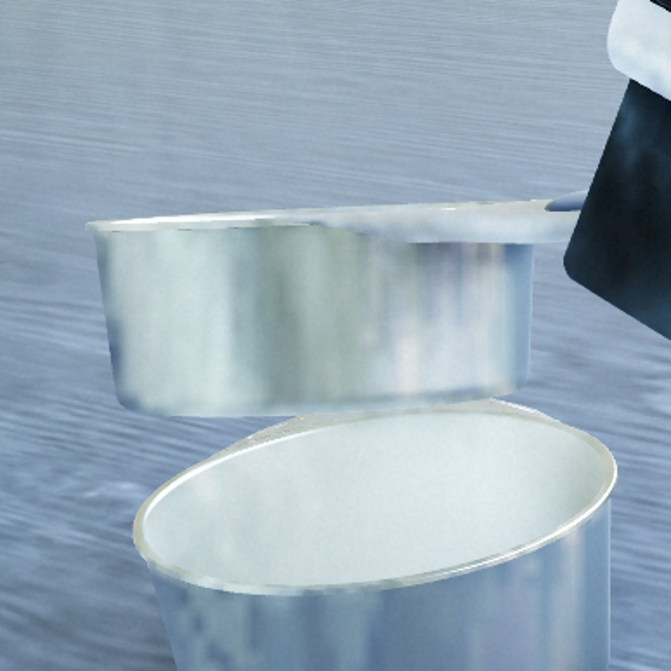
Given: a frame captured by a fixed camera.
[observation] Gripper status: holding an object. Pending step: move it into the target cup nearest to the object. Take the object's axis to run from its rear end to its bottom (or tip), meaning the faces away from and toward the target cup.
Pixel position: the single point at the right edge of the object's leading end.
(528,388)
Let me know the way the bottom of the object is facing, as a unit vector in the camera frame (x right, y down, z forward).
[0.04, 1.00, 0.06]
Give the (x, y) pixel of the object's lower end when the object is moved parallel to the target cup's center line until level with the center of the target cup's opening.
(338,503)
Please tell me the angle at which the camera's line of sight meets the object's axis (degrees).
86°
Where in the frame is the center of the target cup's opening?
(374,492)
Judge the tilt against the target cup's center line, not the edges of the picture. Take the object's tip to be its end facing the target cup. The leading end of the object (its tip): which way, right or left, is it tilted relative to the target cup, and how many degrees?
Left, 5°
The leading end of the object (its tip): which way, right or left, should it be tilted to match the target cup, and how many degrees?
Right, 5°
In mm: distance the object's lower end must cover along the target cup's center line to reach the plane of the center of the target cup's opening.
15.0 mm
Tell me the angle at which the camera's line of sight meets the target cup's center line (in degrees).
70°
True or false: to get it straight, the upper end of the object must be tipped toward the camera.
True
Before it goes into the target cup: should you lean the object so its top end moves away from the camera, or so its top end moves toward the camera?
toward
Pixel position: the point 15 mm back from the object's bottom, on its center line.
(318,286)
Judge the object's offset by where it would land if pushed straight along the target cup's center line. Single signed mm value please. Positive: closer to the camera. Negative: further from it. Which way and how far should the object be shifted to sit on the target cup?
-2.1
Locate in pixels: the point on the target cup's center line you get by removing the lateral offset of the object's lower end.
(360,388)
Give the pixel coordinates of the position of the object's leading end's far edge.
(318,384)
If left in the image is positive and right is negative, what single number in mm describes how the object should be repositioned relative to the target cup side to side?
-5.0 mm
